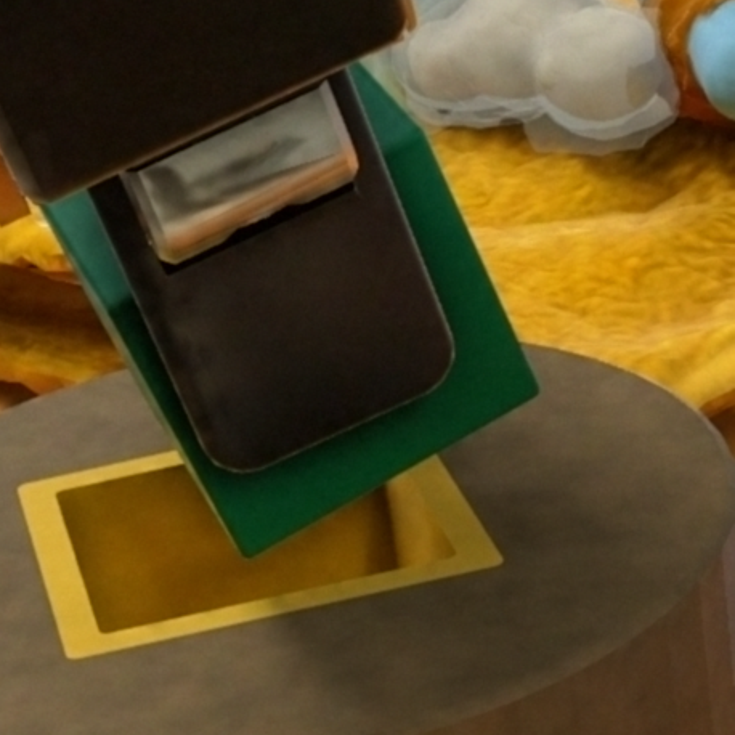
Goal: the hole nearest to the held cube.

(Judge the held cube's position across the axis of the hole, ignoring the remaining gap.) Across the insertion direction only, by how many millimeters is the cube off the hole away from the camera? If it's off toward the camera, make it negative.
+1.2 mm
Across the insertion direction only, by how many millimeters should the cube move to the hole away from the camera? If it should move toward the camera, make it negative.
-1.2 mm
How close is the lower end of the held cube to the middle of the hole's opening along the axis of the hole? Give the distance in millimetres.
9.8 mm
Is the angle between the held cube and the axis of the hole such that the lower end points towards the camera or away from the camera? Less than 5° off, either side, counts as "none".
Away
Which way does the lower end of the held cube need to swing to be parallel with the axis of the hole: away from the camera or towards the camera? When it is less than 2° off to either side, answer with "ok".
Towards
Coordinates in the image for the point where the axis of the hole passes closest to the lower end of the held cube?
(228, 425)
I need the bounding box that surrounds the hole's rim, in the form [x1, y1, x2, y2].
[54, 420, 458, 635]
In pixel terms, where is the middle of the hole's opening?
(245, 522)
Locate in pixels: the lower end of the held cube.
(337, 401)
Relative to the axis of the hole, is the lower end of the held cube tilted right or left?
Right
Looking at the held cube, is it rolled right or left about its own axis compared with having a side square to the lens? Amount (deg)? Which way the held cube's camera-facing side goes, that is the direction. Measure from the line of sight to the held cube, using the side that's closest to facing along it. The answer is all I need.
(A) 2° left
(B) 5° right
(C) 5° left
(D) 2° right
B
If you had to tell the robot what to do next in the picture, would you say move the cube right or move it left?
I'd say move it left.
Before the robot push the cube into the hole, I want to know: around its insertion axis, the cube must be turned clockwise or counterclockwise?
Clockwise
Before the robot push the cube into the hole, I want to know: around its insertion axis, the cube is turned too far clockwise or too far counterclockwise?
Too far counterclockwise
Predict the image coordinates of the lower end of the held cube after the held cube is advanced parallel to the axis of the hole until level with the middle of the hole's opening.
(352, 499)
